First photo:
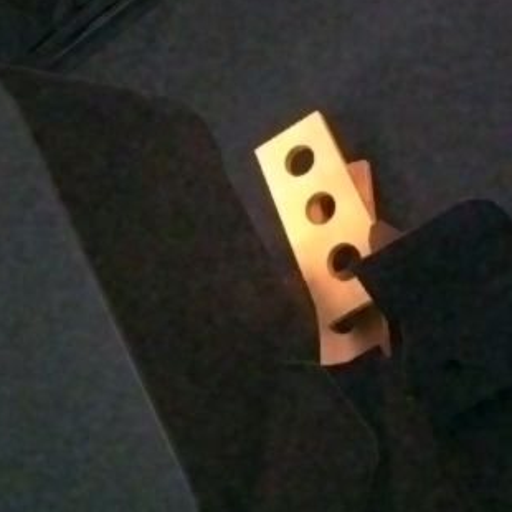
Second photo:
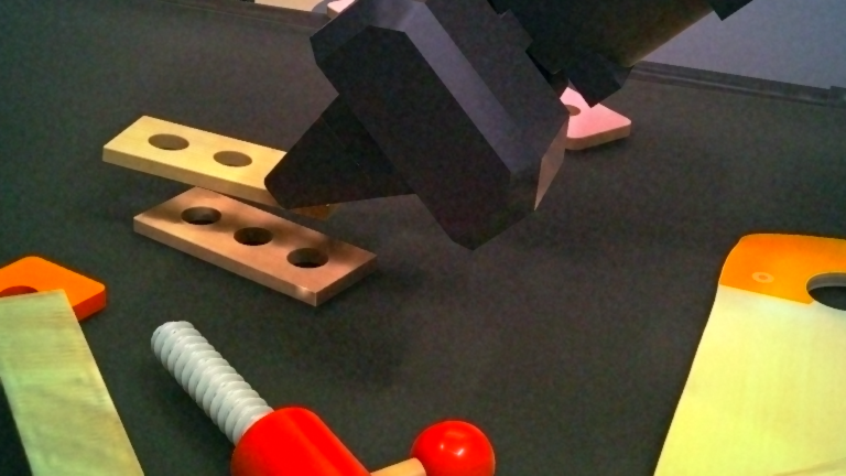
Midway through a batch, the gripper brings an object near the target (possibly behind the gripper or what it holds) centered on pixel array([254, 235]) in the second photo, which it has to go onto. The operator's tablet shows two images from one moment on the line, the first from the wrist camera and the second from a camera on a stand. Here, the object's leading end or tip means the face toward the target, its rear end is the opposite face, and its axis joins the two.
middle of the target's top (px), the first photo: (338, 255)
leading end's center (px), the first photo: (325, 211)
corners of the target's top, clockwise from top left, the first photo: (300, 176), (365, 157), (387, 357), (307, 368)
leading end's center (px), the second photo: (230, 173)
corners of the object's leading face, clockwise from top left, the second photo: (101, 161), (142, 129), (357, 185), (326, 221)
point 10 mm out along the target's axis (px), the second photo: (254, 205)
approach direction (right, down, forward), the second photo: [-0.05, 0.88, 0.47]
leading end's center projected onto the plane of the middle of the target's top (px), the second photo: (230, 219)
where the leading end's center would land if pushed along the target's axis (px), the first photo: (344, 221)
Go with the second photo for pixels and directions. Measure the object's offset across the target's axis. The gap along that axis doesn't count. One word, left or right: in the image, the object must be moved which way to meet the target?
right
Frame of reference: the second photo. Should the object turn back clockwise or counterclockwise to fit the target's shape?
clockwise
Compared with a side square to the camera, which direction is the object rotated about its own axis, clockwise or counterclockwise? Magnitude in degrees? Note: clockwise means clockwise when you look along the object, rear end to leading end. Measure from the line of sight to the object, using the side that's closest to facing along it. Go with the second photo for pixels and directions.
clockwise, 19°
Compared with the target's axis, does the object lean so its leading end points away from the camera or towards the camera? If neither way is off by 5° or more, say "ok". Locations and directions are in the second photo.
ok
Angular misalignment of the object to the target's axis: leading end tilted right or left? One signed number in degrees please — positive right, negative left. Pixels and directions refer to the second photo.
-6
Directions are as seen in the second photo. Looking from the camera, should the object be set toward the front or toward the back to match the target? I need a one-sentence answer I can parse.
It should be set toward the front.
